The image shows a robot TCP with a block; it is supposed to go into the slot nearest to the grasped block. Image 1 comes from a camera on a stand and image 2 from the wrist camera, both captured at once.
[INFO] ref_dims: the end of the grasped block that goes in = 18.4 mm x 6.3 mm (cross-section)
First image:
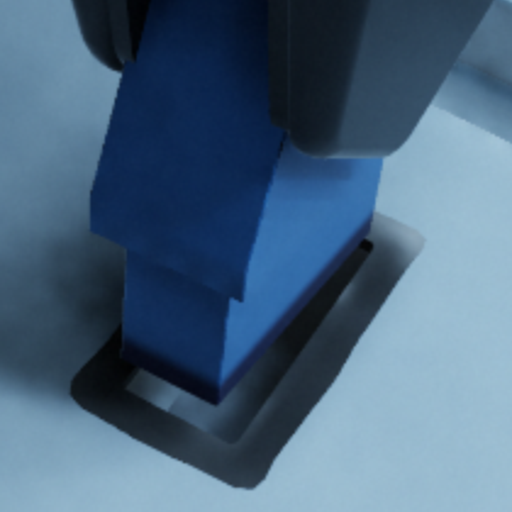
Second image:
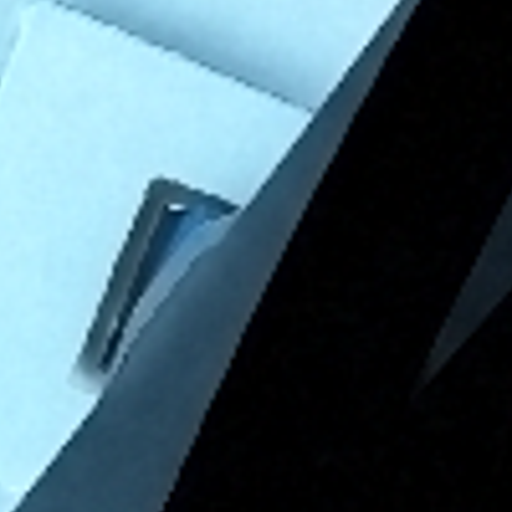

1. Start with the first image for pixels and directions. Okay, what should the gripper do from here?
Swing the block's back end 3.8° right and 3.6° closer to the camera, pivoting on its leading end. Roll it 3.4° counterclockwise, as seen from its back end. Then guide it straight in.
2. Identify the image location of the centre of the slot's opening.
(254, 311)
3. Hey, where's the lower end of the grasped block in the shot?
(251, 290)
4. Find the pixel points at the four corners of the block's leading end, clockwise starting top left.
(281, 189), (370, 231), (216, 407), (120, 358)
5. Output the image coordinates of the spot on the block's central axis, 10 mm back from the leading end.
(268, 159)
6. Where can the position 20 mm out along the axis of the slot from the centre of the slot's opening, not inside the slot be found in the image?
(312, 53)
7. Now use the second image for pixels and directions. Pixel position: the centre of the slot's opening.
(163, 298)
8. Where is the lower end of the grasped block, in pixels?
(169, 302)
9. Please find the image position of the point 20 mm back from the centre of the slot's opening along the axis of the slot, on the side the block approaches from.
(199, 320)
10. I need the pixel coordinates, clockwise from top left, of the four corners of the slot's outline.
(165, 201), (229, 227), (161, 394), (96, 369)
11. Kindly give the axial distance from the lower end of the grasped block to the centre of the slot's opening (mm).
1 mm
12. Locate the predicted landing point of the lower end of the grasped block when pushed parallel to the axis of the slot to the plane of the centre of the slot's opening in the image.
(167, 300)
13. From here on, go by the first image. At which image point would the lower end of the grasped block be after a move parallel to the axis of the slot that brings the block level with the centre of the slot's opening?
(247, 307)
